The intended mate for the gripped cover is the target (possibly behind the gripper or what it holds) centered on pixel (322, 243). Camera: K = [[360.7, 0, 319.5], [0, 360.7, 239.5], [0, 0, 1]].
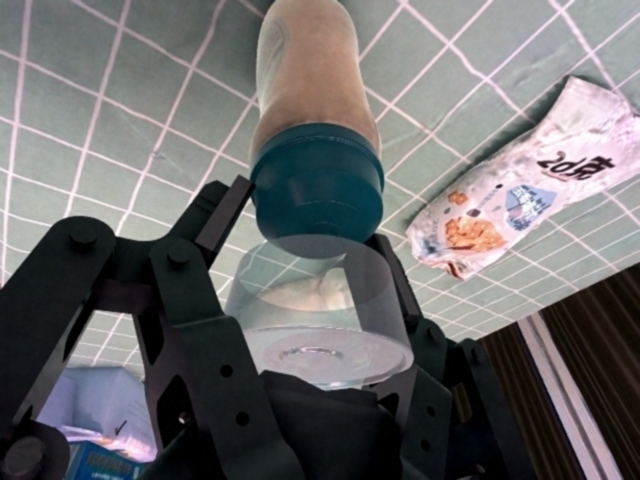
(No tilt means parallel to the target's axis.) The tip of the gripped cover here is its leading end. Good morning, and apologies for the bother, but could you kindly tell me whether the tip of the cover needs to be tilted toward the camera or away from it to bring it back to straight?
Away
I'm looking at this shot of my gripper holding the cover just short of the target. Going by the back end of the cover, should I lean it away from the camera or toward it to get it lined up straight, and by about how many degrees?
Toward the camera, 3°
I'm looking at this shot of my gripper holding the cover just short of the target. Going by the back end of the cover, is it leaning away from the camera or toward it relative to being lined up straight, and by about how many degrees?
Away from the camera, 3°
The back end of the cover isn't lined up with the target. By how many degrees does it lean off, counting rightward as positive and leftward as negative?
-5°
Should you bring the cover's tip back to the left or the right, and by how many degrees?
The left, 5°
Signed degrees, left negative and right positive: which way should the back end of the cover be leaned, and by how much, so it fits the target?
+5°
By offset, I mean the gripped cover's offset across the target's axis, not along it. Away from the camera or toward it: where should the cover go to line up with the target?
Toward it
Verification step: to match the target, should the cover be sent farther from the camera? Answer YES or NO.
NO
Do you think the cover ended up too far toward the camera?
No
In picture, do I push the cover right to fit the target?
Yes
